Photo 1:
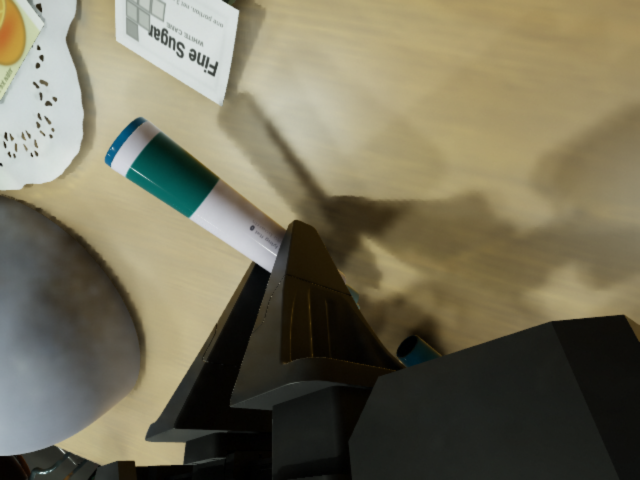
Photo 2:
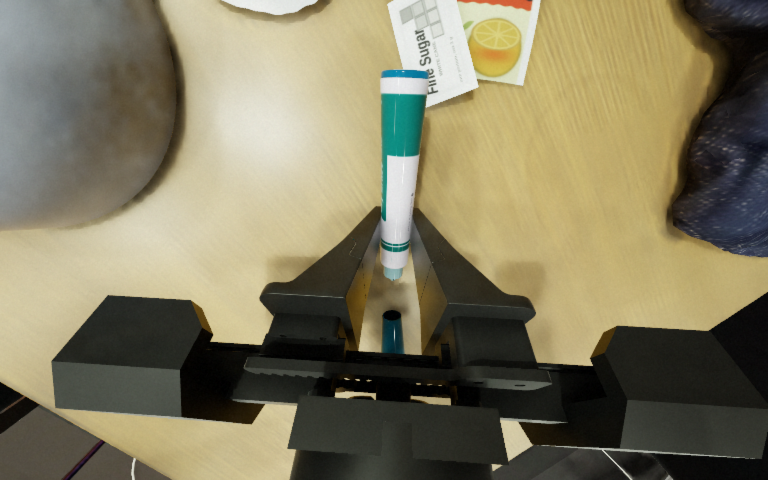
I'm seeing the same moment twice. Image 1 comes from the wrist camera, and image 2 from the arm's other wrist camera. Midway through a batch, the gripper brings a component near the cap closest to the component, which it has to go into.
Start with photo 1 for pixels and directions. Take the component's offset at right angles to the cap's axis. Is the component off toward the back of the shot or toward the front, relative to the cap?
Toward the front
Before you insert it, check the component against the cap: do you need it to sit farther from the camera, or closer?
Farther
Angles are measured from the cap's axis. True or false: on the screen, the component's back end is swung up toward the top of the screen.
False
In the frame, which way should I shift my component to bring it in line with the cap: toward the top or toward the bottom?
top
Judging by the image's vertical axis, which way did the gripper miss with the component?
Down
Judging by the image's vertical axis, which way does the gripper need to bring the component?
Up
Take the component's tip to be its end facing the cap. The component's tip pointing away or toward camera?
away
